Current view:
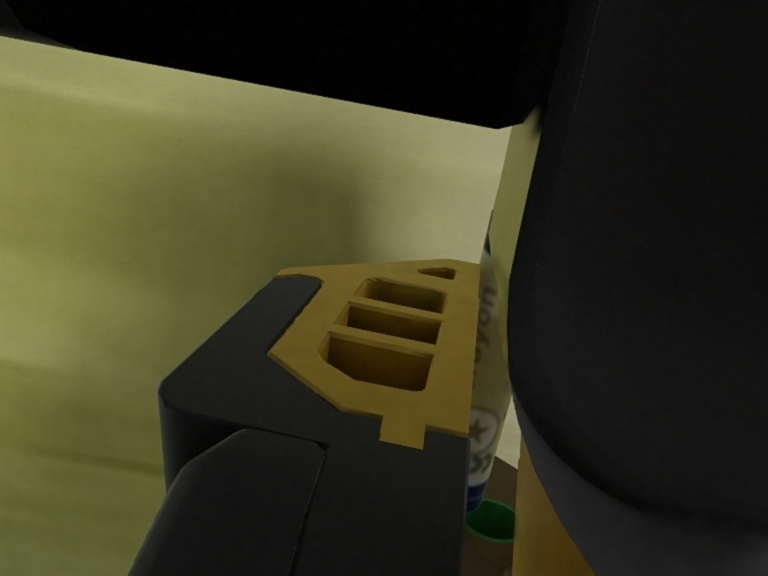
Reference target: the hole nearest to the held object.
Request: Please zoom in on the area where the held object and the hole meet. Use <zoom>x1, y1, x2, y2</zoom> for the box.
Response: <zoom>320, 286, 610, 576</zoom>
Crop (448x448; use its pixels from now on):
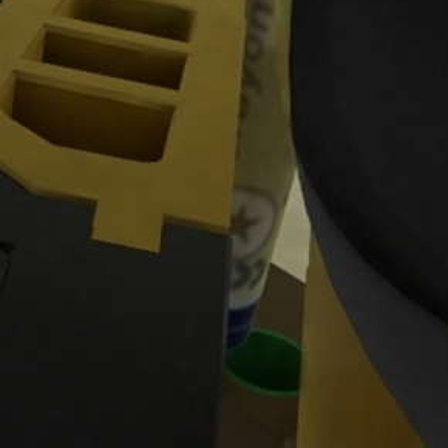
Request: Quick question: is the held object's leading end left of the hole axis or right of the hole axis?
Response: Left
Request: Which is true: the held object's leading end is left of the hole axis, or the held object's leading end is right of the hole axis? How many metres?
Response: Left, 0.008 m
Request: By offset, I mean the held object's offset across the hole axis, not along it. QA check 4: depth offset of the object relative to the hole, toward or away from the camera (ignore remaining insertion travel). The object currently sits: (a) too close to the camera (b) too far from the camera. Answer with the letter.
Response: a
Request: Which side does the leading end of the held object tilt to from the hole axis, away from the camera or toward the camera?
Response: Away
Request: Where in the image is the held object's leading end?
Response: (205, 328)
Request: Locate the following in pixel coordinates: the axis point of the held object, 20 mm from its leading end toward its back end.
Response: (240, 192)
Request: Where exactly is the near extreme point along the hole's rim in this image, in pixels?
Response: (259, 387)
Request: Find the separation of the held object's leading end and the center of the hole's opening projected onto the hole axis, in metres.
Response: 0.004 m
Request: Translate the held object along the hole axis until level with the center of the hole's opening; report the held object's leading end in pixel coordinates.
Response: (198, 356)
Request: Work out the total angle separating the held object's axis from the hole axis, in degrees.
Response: 8 deg
